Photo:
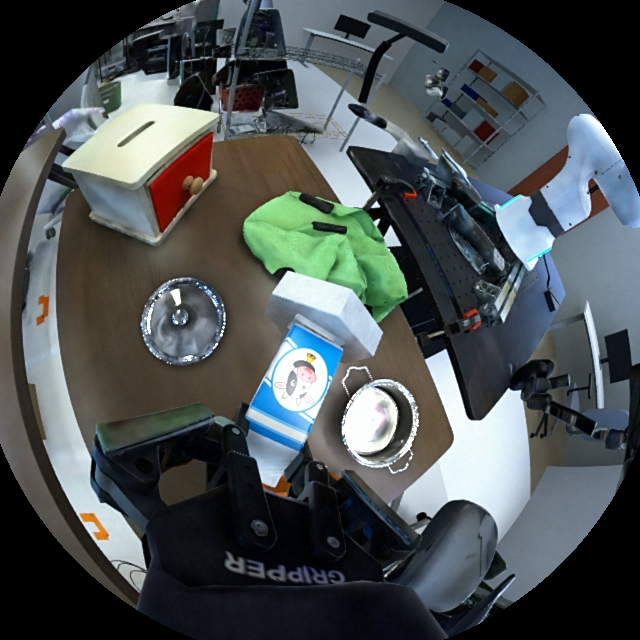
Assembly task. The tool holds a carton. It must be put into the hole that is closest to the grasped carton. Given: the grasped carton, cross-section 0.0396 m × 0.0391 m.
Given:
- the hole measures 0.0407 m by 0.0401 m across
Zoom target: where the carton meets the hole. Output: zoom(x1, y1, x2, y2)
zoom(170, 240, 400, 470)
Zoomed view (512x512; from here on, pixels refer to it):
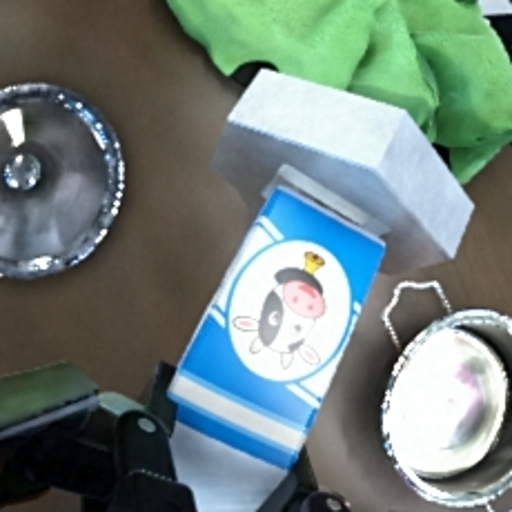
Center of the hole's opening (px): (320, 210)
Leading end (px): (316, 230)
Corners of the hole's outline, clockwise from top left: (283, 161), (393, 229), (349, 248), (259, 194)
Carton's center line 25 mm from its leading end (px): (286, 294)
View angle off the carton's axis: 65°
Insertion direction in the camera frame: [0.44, -0.80, 0.40]
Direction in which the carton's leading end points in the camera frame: [0.38, -0.77, 0.52]
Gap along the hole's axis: 7 mm
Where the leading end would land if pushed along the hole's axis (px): (326, 212)
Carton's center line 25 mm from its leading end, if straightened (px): (282, 295)
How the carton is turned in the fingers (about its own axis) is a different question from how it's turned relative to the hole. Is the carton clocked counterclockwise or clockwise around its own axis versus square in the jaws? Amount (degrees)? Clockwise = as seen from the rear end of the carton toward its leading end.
7° counterclockwise
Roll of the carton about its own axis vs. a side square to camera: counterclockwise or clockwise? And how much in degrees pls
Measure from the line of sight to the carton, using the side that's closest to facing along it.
8° clockwise
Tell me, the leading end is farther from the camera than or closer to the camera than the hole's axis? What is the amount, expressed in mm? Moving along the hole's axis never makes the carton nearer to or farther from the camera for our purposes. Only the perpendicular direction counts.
Can't tell exactly from this view: somewhere between 9 mm closer and 1 mm farther. A closer look or another angle would help.
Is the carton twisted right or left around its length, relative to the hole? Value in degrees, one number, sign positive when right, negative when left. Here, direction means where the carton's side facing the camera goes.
-3
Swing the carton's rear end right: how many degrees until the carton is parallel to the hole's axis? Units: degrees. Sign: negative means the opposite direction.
-2
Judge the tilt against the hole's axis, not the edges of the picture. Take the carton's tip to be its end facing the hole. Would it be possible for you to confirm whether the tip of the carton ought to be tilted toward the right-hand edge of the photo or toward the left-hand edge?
It ought to be tilted toward the right-hand edge.
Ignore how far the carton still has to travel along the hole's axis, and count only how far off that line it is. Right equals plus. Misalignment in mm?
2 mm
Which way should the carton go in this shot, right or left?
It should go left.
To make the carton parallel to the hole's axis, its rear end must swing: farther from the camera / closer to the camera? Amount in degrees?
8° farther
